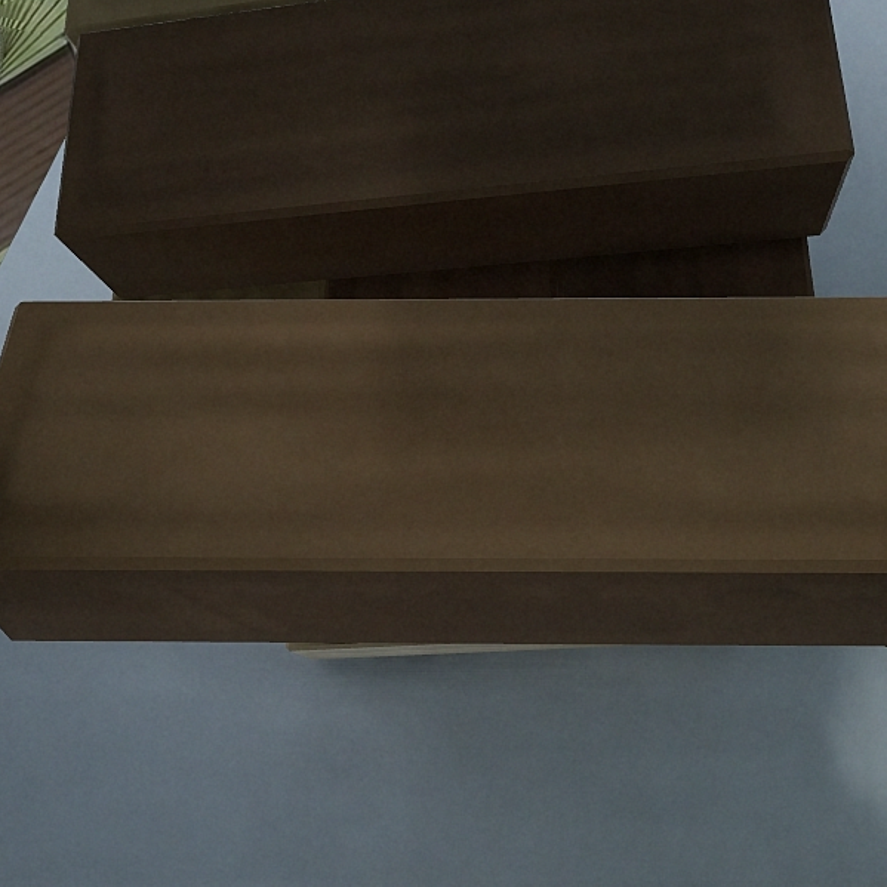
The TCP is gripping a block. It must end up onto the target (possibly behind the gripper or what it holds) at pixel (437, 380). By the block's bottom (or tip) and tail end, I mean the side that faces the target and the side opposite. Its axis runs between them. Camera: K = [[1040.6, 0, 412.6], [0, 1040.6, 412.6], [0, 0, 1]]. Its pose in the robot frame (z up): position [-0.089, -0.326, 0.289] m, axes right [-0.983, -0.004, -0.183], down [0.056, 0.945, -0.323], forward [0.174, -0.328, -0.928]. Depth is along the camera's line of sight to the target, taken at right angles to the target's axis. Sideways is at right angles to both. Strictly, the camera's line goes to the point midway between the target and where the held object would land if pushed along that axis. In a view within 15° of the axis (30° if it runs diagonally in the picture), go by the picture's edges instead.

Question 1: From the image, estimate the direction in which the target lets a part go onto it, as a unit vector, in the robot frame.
[0.00, 0.00, -1.00]

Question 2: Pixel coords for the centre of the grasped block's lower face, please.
[461, 511]

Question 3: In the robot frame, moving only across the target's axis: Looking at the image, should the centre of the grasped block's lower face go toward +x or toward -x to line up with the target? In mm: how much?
3 mm +x

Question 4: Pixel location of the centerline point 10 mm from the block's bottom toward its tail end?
[462, 443]

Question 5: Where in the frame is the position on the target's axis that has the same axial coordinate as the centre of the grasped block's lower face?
[422, 347]

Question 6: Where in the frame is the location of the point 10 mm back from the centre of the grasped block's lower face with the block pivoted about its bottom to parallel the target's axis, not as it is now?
[440, 477]

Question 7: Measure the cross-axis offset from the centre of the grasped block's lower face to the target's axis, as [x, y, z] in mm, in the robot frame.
[3.1, -14.1, 0.0]

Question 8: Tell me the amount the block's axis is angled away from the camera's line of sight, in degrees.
29

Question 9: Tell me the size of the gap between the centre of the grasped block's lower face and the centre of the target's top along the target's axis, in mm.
8

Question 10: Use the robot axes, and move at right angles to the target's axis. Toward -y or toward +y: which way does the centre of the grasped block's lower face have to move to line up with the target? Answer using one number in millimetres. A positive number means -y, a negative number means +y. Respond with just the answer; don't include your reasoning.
14

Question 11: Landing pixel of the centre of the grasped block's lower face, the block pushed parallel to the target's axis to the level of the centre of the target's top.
[474, 533]

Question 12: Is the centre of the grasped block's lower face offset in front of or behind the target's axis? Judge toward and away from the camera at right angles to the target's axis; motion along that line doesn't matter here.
In front

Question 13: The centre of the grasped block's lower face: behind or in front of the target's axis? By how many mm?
14 mm in front

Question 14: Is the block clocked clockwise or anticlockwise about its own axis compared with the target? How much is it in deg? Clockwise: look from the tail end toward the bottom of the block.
1 degree anticlockwise

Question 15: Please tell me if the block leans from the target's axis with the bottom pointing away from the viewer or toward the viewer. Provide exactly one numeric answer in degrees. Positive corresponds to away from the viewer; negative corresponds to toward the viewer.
-10

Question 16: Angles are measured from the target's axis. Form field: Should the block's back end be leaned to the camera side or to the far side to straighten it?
The back end should be leaned 10° to the camera side.

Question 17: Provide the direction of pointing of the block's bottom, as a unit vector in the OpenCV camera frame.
[0.03, 0.56, 0.83]

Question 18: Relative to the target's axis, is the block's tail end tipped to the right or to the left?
Right

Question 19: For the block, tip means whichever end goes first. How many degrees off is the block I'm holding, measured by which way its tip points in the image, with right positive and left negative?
-14°
